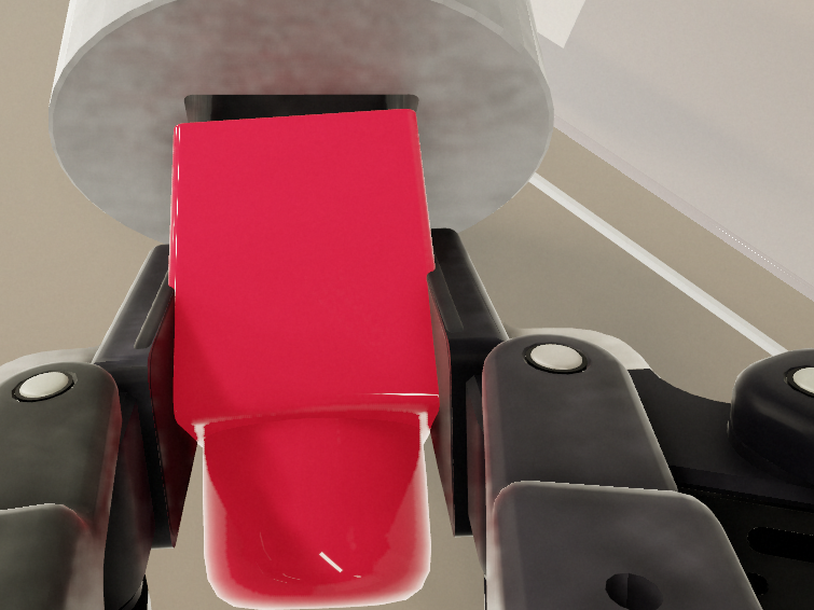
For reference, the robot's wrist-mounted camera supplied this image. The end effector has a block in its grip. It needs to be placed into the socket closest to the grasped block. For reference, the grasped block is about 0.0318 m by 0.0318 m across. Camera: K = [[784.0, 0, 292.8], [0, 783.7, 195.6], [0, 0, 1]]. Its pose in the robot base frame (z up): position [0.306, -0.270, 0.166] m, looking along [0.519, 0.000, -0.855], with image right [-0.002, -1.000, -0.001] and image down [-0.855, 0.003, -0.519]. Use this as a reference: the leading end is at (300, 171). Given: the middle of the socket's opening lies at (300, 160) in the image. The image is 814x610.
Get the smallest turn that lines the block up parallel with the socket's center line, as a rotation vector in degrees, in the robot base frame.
[0, 5, -2]
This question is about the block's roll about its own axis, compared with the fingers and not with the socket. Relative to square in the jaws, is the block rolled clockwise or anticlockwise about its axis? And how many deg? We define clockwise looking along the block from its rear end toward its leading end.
0°
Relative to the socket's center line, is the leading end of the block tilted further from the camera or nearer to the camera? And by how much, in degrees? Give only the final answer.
Nearer, 5°
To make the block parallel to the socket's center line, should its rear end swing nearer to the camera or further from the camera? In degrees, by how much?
Nearer, 5°
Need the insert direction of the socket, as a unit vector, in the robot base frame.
[1.00, 0.00, 0.00]
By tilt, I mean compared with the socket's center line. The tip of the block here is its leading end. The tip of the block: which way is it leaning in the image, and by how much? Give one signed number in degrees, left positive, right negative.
2°
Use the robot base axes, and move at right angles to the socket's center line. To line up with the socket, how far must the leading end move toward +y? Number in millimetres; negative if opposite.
-0.1
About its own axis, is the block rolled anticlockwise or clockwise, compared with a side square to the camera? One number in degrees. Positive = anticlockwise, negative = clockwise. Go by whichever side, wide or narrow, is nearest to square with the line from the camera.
+2
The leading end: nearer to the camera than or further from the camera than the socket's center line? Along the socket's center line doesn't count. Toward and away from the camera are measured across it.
Nearer
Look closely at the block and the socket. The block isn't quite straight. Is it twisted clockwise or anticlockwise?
anticlockwise
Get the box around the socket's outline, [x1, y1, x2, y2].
[182, 94, 420, 213]
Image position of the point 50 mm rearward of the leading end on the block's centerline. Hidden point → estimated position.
(317, 541)
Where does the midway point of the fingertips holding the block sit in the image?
(308, 302)
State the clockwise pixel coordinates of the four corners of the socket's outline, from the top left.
(182, 94), (420, 94), (394, 213), (205, 213)
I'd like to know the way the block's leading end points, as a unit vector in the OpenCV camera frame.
[-0.04, -0.90, 0.44]
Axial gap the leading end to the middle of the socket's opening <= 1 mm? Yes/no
No
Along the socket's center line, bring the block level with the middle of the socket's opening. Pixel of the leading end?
(299, 137)
